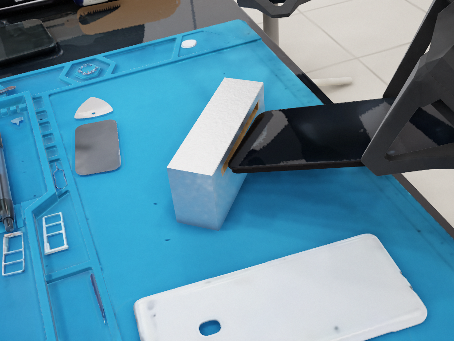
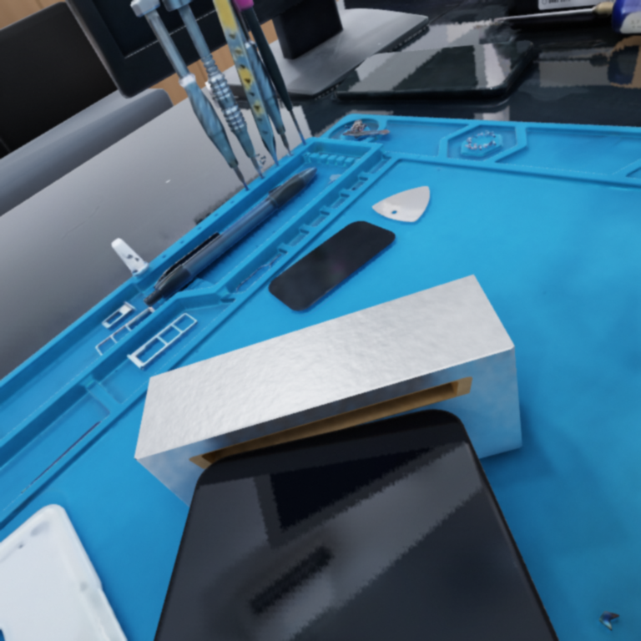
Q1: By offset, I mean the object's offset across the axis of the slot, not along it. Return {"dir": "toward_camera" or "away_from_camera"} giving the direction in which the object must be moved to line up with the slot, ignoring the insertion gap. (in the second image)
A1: {"dir": "toward_camera"}
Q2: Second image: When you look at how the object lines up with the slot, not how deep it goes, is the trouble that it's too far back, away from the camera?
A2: Yes
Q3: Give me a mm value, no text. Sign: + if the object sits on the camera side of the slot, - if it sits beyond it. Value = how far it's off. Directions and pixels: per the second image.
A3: -3.7
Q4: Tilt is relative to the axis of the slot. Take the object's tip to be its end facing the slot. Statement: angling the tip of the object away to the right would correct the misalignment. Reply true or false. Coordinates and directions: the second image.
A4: false
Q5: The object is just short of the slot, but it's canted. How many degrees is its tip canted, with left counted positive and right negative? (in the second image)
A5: -4°
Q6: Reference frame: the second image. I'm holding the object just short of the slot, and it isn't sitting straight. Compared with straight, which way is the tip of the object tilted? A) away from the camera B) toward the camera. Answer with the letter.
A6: A
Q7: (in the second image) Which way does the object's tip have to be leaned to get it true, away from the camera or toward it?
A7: Toward
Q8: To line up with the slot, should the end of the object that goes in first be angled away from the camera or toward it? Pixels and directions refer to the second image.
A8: toward
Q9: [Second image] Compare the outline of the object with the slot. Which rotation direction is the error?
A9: Clockwise
